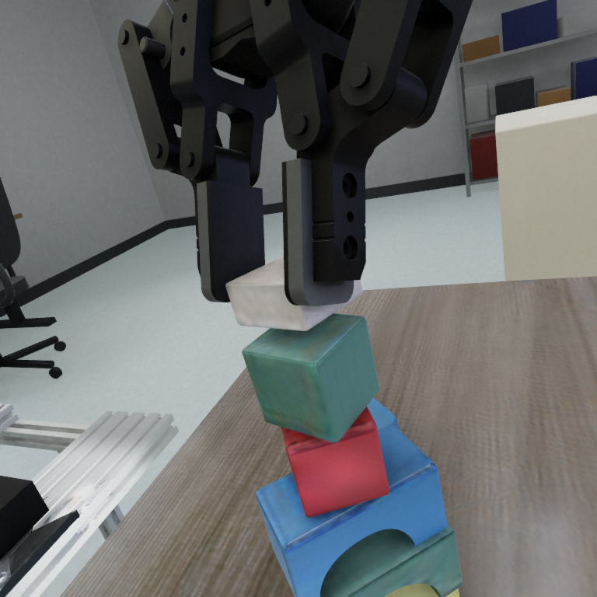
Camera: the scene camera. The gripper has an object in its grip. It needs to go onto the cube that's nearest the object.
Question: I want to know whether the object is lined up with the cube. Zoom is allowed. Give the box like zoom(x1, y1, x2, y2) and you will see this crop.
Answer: zoom(190, 250, 390, 450)
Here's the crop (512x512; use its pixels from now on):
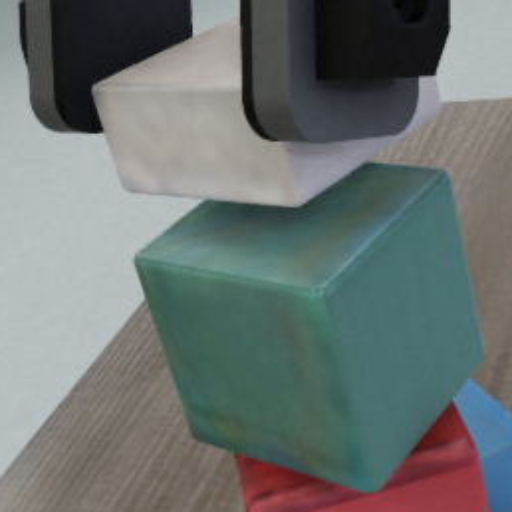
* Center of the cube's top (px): [289, 209]
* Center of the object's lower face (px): [282, 153]
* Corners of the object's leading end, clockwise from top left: [121, 194], [266, 110], [446, 112], [304, 211]
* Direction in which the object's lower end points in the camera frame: [0.25, 0.93, 0.29]
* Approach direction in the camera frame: [0.23, 0.90, 0.37]
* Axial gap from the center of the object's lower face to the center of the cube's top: 5 mm
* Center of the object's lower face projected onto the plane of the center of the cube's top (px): [291, 189]
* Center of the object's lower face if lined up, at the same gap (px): [280, 173]
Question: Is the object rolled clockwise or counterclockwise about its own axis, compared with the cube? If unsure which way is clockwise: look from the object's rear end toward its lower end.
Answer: Clockwise
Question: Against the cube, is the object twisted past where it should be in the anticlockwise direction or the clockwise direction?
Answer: clockwise
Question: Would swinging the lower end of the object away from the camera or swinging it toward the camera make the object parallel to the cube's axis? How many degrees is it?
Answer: Away, 5°
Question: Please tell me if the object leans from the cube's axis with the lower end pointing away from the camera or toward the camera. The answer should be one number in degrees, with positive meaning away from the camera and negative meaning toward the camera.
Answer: -5
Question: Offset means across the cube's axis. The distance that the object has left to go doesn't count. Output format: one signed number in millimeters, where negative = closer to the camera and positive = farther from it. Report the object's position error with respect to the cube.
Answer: 6
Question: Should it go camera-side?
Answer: Yes.
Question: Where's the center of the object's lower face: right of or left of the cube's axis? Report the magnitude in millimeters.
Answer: Right, 1 mm
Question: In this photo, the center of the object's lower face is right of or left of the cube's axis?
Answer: Right
